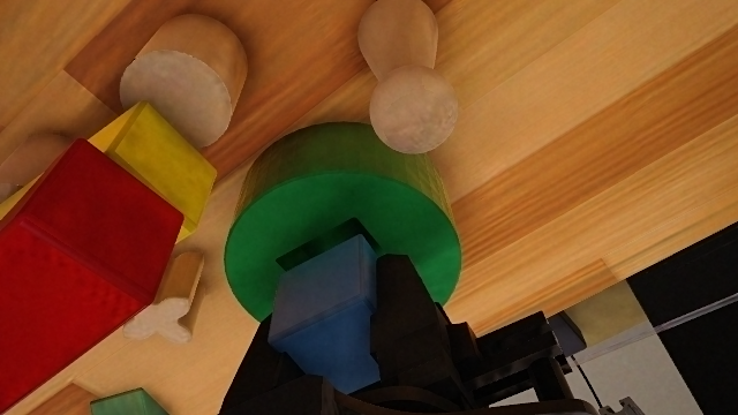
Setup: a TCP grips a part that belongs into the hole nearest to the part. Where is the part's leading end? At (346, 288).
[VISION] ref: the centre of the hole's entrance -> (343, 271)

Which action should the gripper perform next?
Tilt the part's rear end 6.1° to the far side, pivoting on its leading end. Twist it 2.9° counterclockwise, as seen from its rear end. Move the part 5.9 mm to the far side. Then slide it straight in.
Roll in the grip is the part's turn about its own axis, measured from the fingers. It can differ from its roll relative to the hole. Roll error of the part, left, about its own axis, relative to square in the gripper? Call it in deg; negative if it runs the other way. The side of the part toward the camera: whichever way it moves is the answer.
+0.6
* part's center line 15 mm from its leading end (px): (346, 322)
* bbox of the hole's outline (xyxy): [274, 216, 410, 319]
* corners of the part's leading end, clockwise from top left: (277, 274), (360, 231), (411, 303), (333, 340)
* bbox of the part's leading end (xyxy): [277, 231, 411, 340]
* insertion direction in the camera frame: [-0.03, -0.59, 0.81]
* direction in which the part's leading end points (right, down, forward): [-0.04, -0.50, 0.87]
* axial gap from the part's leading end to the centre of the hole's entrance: 14.2 mm
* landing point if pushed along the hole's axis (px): (346, 257)
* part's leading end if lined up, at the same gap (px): (343, 302)
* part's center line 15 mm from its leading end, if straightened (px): (345, 326)
